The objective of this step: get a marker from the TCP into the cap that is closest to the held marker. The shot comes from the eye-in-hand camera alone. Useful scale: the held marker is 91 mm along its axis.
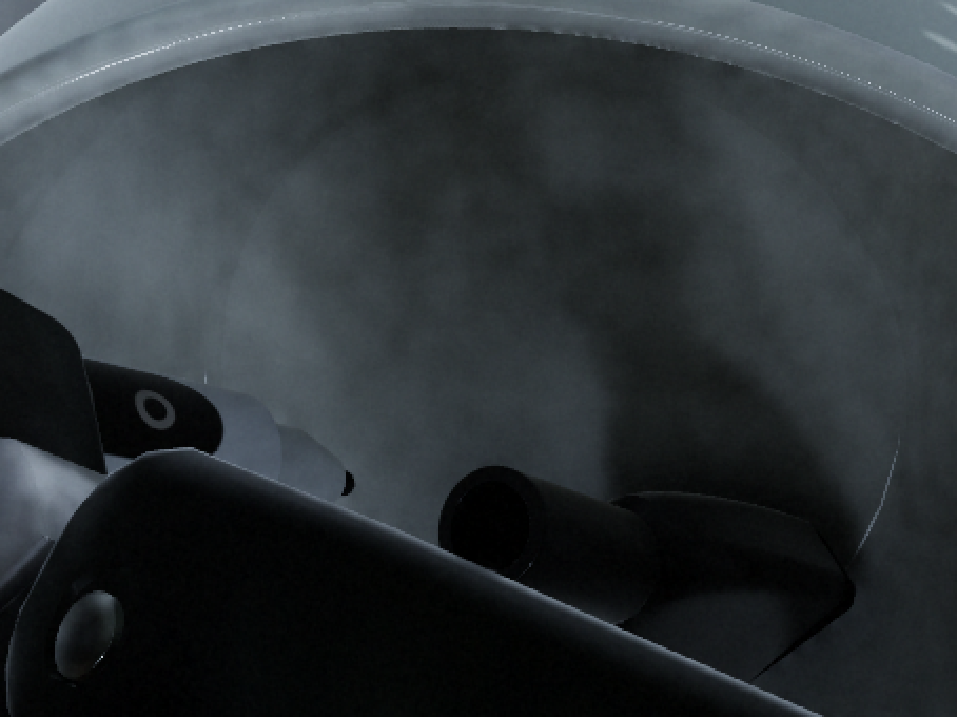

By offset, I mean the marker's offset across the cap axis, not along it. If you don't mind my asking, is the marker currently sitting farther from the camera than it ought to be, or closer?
farther

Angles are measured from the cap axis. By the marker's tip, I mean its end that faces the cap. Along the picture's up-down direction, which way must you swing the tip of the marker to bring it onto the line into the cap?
Downward

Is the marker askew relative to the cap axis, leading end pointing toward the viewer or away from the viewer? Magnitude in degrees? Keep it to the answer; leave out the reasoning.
away, 1 degree
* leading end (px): [355, 485]
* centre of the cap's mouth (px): [489, 527]
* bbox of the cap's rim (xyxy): [450, 481, 529, 573]
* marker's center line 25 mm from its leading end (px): [146, 443]
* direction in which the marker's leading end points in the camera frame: [0.68, 0.23, 0.70]
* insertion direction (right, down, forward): [0.67, 0.30, 0.68]
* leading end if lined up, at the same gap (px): [380, 491]
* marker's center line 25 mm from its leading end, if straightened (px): [147, 417]
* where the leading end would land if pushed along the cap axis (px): [464, 521]
